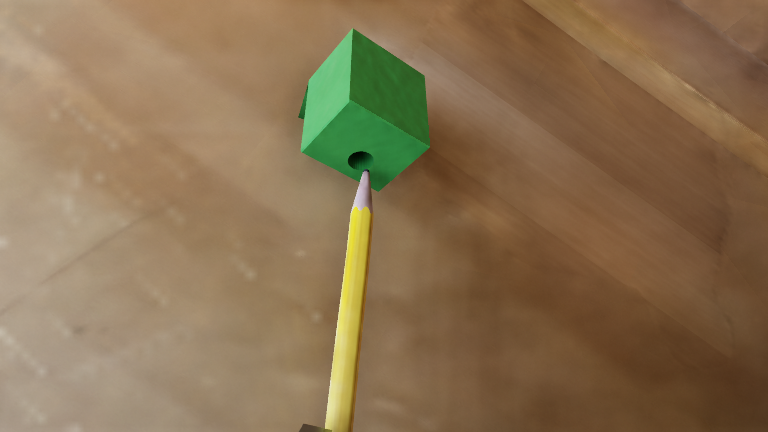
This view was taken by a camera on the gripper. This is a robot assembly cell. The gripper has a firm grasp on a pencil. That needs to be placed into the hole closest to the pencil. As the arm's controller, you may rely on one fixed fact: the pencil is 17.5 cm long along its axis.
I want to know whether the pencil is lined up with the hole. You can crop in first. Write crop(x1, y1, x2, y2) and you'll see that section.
crop(320, 120, 450, 250)
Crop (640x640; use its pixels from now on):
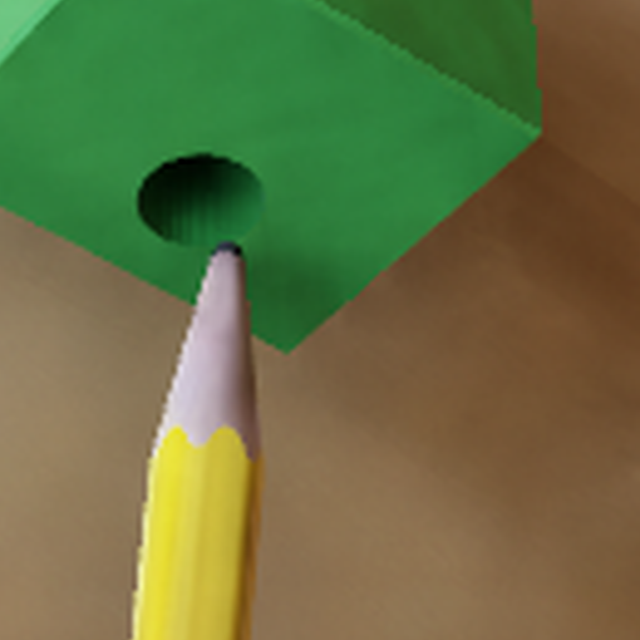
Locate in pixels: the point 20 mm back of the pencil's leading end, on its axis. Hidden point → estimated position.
(198, 511)
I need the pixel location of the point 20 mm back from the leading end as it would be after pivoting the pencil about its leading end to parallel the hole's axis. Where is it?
(225, 481)
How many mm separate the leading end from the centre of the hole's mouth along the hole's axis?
1.7 mm
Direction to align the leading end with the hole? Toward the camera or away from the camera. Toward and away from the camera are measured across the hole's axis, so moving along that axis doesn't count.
toward
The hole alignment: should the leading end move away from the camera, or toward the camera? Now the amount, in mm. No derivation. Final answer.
toward, 2.0 mm
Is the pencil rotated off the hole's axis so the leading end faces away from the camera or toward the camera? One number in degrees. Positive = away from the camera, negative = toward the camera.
-10
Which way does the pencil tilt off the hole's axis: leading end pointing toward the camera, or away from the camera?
toward
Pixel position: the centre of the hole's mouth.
(201, 201)
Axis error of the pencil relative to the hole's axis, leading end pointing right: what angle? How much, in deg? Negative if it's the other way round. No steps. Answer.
5
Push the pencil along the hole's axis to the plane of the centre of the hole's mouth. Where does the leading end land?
(230, 224)
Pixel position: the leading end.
(229, 243)
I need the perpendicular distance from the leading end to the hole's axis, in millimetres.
2.8 mm
